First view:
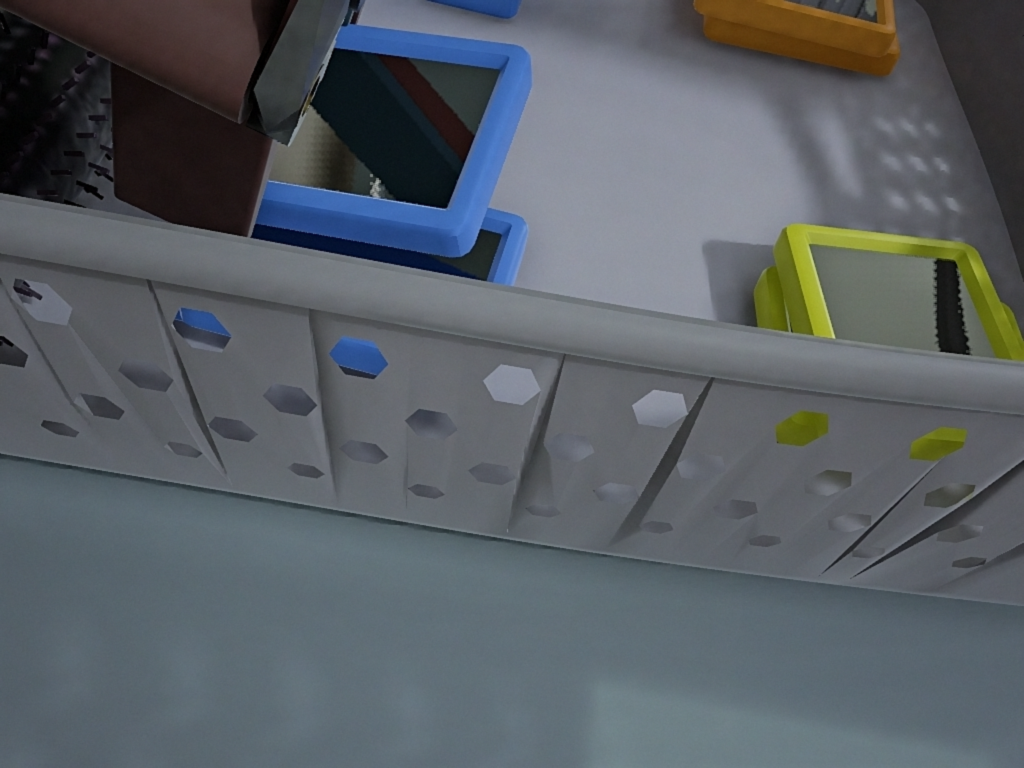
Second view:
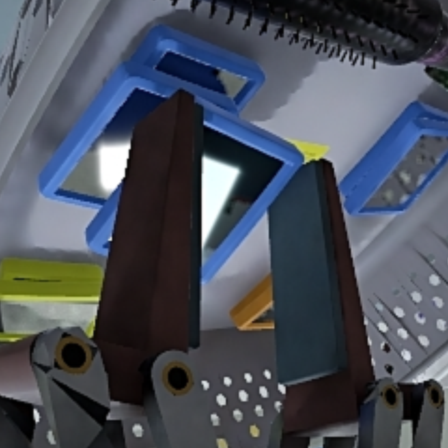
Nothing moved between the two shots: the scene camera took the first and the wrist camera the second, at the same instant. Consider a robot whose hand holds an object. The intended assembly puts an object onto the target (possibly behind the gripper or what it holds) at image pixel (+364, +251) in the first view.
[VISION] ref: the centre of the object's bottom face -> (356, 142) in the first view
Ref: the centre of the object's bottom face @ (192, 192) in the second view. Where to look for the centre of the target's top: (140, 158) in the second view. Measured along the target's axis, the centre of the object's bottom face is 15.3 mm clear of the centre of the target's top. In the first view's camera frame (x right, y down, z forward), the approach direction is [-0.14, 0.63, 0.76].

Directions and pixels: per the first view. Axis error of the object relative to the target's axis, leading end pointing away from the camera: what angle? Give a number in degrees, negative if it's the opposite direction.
+9
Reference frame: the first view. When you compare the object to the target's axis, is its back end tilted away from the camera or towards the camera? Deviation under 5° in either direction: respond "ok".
towards
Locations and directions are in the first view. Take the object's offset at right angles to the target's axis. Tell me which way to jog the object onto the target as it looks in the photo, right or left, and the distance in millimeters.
Right, 1.7 millimeters
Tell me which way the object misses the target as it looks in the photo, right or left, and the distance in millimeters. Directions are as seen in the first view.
Left, 1.7 millimeters
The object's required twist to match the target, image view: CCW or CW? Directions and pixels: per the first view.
CCW
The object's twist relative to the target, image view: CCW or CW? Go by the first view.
CW
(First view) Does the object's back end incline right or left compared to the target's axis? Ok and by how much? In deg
left, 13°
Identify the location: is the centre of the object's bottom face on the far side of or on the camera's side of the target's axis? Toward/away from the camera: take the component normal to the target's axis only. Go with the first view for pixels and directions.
far side
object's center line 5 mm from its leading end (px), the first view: (350, 120)
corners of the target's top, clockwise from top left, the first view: (266, 147), (534, 218), (479, 376), (167, 290)
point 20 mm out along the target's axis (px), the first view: (367, 159)
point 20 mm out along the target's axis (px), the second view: (160, 210)
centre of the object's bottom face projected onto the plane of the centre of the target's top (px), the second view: (175, 154)
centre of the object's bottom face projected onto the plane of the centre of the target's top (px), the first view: (355, 211)
